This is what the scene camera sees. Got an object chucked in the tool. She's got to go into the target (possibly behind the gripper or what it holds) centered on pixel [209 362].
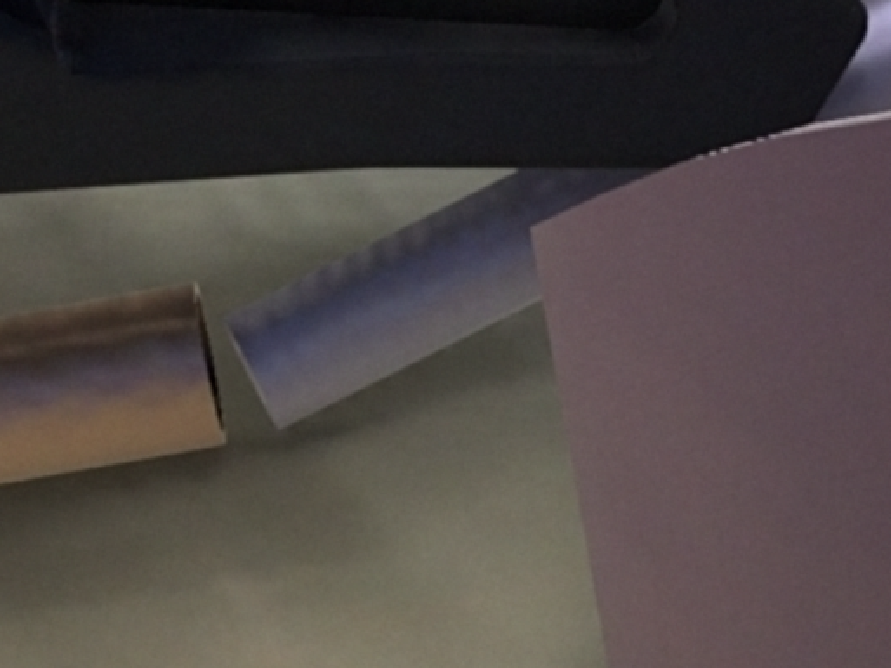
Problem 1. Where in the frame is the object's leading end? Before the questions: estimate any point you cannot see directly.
[249, 373]
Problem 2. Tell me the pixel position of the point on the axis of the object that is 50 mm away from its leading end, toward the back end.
[816, 94]
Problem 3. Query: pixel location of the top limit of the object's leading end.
[221, 317]
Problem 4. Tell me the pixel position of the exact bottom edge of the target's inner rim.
[222, 433]
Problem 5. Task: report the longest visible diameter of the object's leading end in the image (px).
125 px
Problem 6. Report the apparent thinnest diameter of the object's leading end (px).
5 px
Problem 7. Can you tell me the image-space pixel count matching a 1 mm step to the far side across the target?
0.8
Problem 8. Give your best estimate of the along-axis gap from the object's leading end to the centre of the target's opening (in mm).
2.9 mm
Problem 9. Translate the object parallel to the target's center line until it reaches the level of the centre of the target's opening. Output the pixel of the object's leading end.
[213, 380]
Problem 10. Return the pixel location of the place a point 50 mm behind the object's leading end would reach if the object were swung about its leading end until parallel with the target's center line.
[883, 261]
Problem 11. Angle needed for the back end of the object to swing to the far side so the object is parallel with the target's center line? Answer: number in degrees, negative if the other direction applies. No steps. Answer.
-5
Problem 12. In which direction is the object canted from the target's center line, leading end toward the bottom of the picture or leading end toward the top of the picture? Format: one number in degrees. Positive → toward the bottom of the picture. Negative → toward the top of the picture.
16
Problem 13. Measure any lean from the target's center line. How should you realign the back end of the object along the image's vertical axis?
Tilt it down
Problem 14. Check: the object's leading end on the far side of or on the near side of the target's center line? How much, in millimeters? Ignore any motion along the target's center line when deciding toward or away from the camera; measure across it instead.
Can't tell exactly from this view: somewhere between 2.0 mm to the near side and 8.0 mm to the far side. I'd look again from closer, or from another side.
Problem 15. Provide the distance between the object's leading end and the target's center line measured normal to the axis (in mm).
1.6 mm
